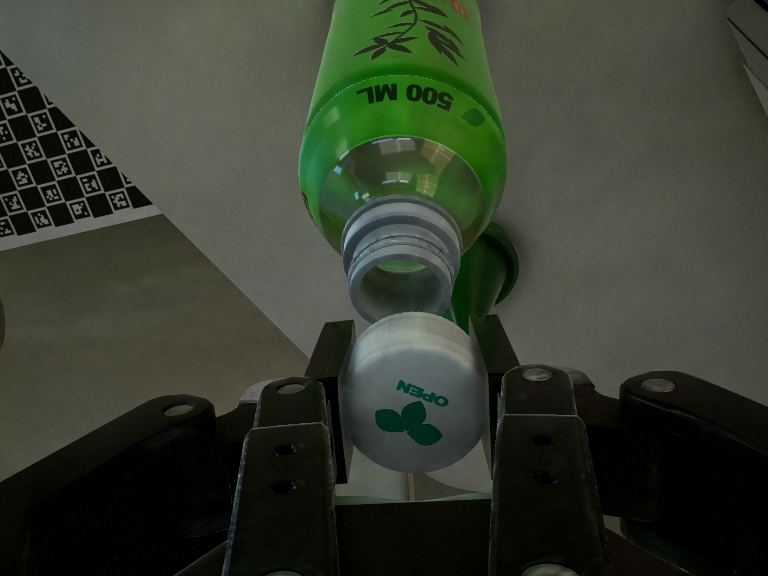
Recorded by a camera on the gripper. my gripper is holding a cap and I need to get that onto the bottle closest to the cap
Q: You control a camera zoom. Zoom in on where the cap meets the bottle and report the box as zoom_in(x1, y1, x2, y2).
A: zoom_in(250, 220, 550, 520)
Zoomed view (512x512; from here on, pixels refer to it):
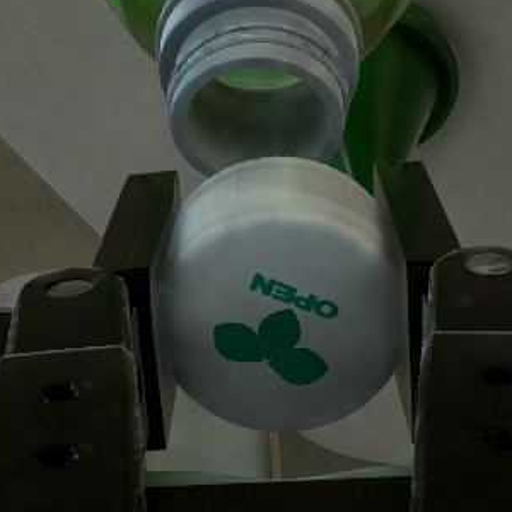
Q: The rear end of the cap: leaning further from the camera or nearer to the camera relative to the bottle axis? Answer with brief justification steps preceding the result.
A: If it were straight, the cap would be seen about 46° from end-on
It's seen about 26° from end-on
Its rear end leans 46 - 26 = 20° nearer to the camera, so its leading end points further from the camera
=> nearer
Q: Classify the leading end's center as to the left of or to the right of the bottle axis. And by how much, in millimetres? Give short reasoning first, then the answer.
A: Leading end at (280, 261), bottle at (257, 126)
Gap along the axis ≈ 26.7 mm
Pushed straight on, it lands at (279, 127)
Its miss has a component of 22.6 px to the right
Scale that way ≈ 6.9 px/mm
Offset = 22.6 / 6.9 = 3.3 mm
=> right, 3.3 mm
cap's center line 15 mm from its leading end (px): (280, 318)
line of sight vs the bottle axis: 40°
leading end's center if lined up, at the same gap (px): (254, 260)
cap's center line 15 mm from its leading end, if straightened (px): (280, 353)
